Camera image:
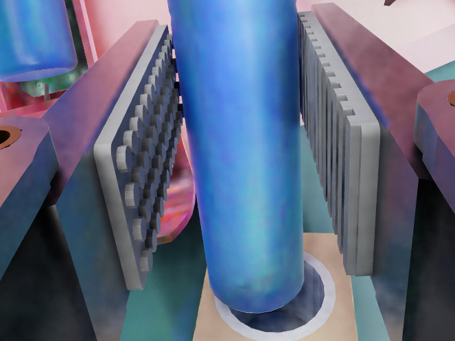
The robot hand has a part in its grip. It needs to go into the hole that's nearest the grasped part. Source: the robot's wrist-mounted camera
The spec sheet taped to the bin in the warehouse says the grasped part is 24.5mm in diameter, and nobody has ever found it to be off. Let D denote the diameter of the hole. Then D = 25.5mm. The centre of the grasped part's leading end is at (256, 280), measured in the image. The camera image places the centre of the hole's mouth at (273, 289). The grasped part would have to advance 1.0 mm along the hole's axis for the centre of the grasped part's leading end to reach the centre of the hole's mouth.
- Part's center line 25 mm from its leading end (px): (249, 203)
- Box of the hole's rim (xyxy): [224, 252, 324, 332]
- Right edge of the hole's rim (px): (324, 286)
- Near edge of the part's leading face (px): (258, 317)
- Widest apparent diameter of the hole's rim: 100 px
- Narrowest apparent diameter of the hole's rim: 80 px
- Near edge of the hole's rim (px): (277, 332)
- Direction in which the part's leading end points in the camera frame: [0.10, 0.87, 0.48]
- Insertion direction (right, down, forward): [0.10, 0.83, 0.55]
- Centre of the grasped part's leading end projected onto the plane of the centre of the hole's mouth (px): (256, 283)
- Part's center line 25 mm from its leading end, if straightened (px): (250, 208)

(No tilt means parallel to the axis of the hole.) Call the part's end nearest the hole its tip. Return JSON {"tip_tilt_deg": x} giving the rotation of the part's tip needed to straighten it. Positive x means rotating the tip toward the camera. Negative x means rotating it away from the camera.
{"tip_tilt_deg": -5}

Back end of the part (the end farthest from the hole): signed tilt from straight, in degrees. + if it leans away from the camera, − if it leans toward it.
5°

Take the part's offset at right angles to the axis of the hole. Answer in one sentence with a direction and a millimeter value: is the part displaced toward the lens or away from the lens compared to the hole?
It is displaced 2.1 mm away from the lens.

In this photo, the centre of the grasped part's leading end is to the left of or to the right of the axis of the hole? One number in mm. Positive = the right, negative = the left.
-4.3

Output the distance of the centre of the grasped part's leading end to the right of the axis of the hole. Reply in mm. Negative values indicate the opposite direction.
-4.3
